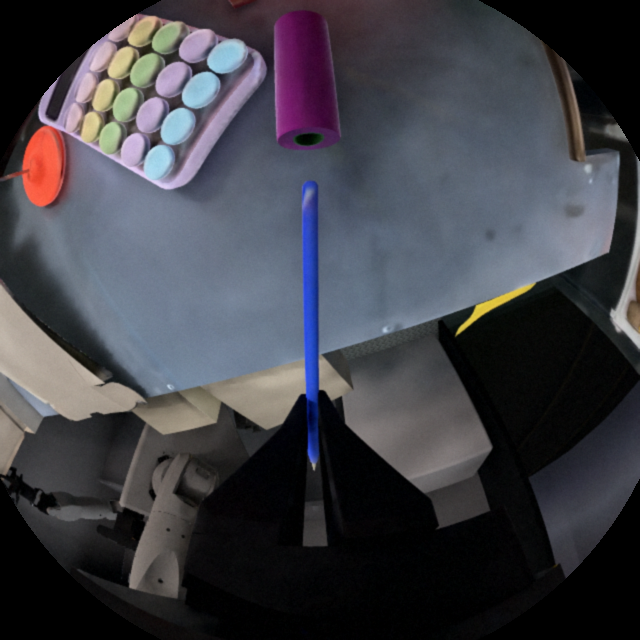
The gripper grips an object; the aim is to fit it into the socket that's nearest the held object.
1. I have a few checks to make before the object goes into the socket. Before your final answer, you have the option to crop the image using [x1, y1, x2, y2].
[230, 120, 390, 280]
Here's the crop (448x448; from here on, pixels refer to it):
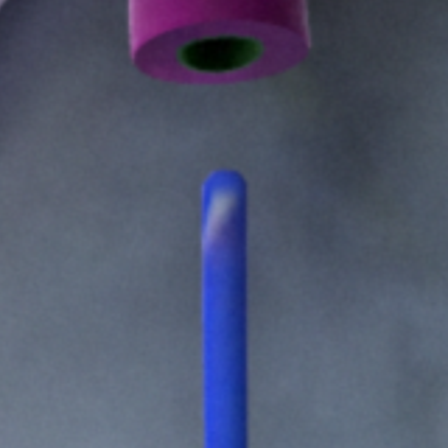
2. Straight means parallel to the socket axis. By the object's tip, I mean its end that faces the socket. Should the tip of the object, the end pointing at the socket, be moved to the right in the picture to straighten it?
No
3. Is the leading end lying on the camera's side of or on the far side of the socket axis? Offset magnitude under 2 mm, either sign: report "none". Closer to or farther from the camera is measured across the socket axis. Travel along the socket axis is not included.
Far side
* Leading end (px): [225, 171]
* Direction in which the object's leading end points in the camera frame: [0.00, -0.95, -0.31]
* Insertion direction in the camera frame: [-0.06, -0.94, -0.33]
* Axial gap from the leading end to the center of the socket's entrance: 12.8 mm
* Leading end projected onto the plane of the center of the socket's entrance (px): [218, 82]
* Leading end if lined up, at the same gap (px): [227, 152]
